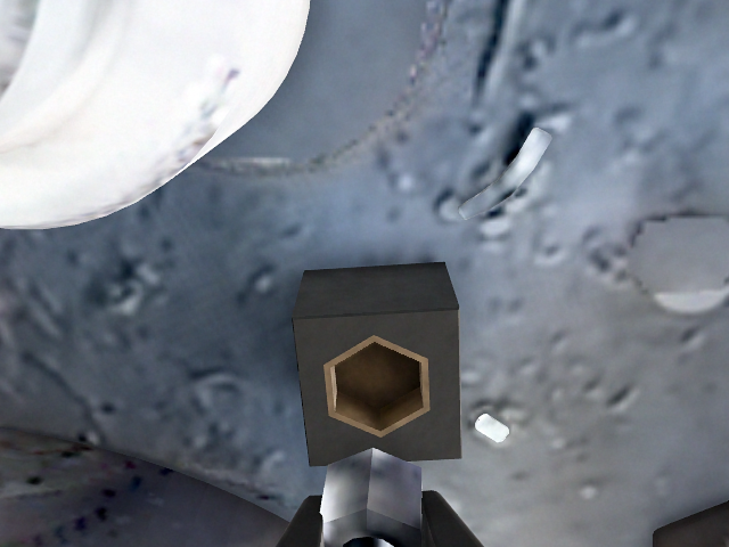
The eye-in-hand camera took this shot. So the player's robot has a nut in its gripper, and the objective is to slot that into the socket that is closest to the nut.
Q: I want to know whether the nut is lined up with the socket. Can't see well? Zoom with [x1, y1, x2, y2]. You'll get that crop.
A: [250, 217, 580, 547]
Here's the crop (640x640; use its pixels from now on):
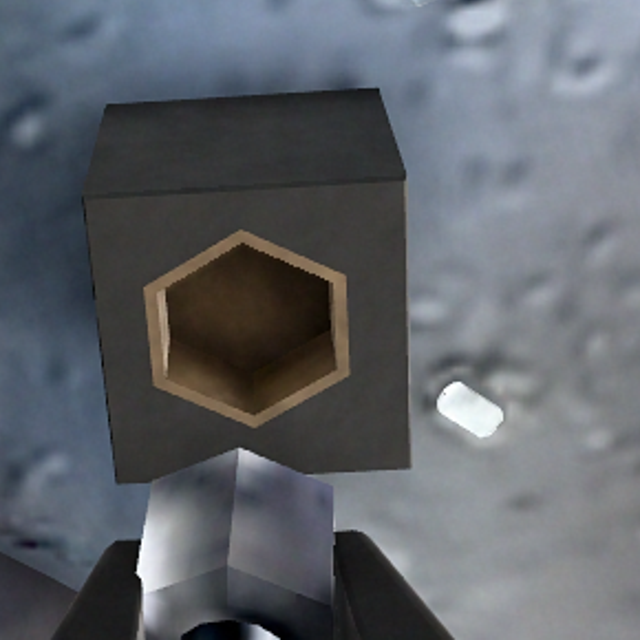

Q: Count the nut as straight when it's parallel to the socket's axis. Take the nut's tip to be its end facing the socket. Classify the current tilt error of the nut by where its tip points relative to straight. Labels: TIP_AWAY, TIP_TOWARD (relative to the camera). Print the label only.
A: TIP_TOWARD

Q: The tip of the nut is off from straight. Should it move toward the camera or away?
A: away

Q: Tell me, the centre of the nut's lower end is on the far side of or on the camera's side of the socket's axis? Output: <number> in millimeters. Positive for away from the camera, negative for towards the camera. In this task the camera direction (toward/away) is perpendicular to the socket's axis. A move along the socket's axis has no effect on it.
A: 8.0

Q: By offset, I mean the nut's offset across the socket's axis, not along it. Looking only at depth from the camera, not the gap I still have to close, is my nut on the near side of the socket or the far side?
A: It's on the far side.

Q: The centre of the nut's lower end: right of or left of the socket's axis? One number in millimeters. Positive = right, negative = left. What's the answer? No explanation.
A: -0.6

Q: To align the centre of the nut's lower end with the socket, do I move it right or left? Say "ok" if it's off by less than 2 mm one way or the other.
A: ok

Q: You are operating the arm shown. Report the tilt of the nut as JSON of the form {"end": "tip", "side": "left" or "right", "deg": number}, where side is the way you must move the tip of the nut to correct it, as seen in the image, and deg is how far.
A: {"end": "tip", "side": "left", "deg": 5.0}

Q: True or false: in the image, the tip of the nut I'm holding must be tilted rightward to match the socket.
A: False

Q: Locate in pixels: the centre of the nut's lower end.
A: (244, 518)

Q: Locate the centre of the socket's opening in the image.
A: (248, 331)

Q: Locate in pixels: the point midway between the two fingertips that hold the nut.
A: (239, 594)

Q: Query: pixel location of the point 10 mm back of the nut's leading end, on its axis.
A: (235, 626)

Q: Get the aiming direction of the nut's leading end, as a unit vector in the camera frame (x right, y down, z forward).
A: [0.09, -0.55, 0.83]

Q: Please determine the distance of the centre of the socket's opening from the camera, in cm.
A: 11.8 cm

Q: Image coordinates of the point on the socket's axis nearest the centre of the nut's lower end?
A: (250, 436)

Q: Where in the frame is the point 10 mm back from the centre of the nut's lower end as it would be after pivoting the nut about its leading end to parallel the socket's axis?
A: (246, 605)

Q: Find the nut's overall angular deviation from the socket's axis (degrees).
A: 13.8 degrees
